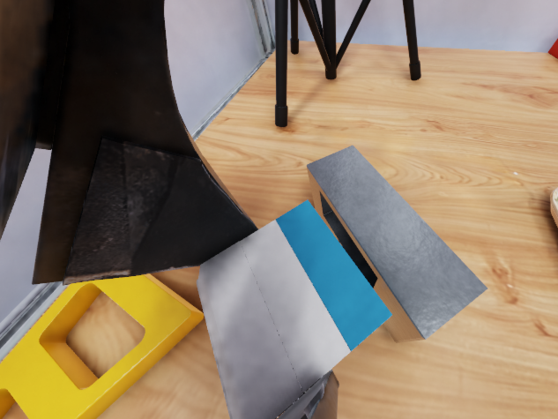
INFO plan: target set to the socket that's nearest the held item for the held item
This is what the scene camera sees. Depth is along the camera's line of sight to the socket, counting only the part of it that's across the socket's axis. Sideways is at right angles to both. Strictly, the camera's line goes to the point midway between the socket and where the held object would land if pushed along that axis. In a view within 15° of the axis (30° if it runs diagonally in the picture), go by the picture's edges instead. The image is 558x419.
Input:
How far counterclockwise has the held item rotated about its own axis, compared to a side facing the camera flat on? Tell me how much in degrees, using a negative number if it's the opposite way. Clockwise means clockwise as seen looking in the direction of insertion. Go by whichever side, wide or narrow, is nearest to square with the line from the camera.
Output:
+16

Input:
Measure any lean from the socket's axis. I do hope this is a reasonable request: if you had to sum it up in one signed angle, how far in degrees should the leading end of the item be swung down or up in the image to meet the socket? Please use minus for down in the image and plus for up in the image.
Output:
-5°

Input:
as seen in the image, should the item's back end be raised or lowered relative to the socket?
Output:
it should be raised.

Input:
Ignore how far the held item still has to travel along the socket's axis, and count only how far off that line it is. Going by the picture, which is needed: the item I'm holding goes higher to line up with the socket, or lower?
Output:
higher

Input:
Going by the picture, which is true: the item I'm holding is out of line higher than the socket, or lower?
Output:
lower

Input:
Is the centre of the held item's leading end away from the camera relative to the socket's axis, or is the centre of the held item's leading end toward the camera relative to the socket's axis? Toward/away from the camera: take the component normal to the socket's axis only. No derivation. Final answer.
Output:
Toward

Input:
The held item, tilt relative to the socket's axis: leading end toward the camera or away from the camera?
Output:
Toward

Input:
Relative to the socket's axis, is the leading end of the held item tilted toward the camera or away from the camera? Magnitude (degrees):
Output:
Toward, 3°

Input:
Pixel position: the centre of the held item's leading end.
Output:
(344, 257)

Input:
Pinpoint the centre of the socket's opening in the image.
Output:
(344, 239)

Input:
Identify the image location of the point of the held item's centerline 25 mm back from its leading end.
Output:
(302, 289)

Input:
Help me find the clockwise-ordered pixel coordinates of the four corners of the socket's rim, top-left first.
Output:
(319, 190), (378, 278), (371, 292), (323, 215)

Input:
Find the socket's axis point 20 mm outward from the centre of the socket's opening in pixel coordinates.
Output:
(317, 255)
